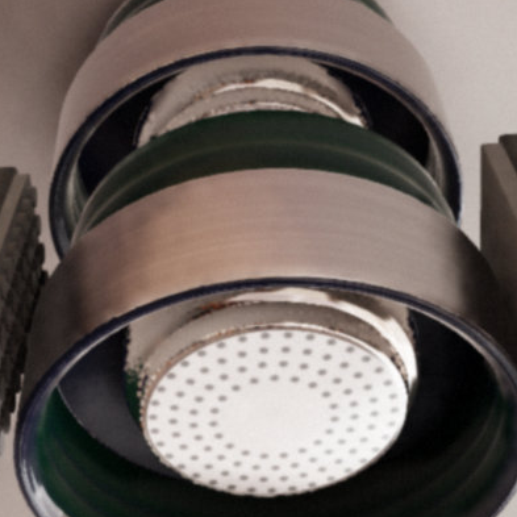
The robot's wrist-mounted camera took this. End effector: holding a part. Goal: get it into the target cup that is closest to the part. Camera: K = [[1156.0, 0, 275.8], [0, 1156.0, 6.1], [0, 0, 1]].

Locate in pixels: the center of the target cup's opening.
[258, 218]
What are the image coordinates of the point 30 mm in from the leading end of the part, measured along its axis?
[274, 416]
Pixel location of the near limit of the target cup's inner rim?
[246, 55]
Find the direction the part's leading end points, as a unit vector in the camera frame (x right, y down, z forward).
[-0.05, -0.55, 0.83]
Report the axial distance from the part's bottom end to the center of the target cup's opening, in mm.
8.4 mm
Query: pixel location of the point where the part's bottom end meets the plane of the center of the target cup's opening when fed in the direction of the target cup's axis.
[262, 219]
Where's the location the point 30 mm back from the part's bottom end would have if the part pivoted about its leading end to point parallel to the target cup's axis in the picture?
[276, 414]
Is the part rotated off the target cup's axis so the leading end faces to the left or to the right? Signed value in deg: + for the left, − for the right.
-1
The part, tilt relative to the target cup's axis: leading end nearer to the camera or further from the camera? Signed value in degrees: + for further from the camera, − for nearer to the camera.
-1
